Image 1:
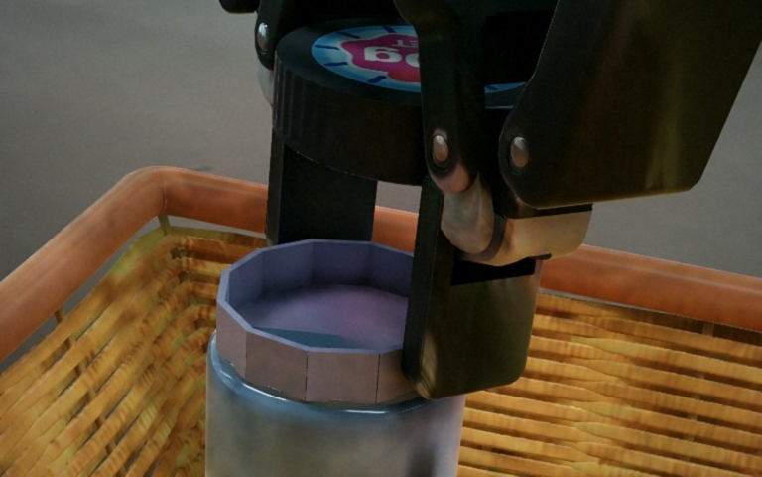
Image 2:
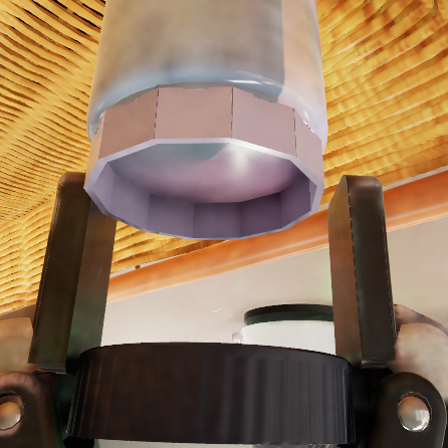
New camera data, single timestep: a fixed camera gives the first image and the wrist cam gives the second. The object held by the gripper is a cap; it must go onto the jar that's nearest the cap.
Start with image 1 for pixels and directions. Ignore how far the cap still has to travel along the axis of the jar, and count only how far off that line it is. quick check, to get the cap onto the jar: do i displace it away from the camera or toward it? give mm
toward the camera, 9.5 mm
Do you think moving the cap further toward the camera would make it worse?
No
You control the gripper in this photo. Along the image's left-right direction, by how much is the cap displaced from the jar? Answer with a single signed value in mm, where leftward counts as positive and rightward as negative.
-11.1 mm
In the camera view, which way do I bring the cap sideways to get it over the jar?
To the left
